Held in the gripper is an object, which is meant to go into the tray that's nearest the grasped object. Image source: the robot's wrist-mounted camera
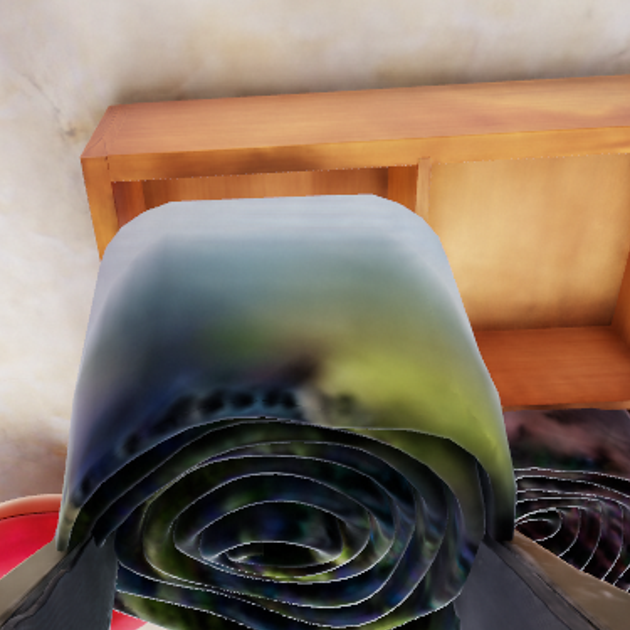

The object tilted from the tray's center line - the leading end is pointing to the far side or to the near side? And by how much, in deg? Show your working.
Leading end at (273, 338)
50 mm back along its center line: (277, 512)
If it were straight, that would be at (279, 484)
The difference has a component of 31.0 px to the far side
At about 3.83 px/mm, that's 31.0 / 3.83 = 8.1 mm
Its back end leans asin(8.1 / 50) = 9° that way, so its leading end points to the near side
=> 9° to the near side
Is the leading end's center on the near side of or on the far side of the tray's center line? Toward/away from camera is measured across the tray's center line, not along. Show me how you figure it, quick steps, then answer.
Leading end at (273, 338), tray at (271, 308)
Gap along the axis ≈ 37.4 mm
Pushed straight in, it lands at (271, 267)
Its miss has a component of 40.8 px to the near side
Scale that way ≈ 3.07 px/mm
Offset = 40.8 / 3.07 = 13.3 mm
=> Near side
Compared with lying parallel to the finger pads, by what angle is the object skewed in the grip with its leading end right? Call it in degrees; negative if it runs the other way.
1
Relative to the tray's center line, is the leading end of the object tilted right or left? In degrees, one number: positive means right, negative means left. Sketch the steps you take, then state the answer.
Leading end at (273, 338)
50 mm back along its center line: (277, 512)
If it were straight, that would be at (279, 484)
The difference has a component of 3.9 px left
At about 5.32 px/mm, that's 3.9 / 5.32 = 0.7 mm
Its back end leans asin(0.7 / 50) = 1° that way, so its leading end points right
=> 1
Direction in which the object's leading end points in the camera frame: [0.00, -0.69, 0.72]
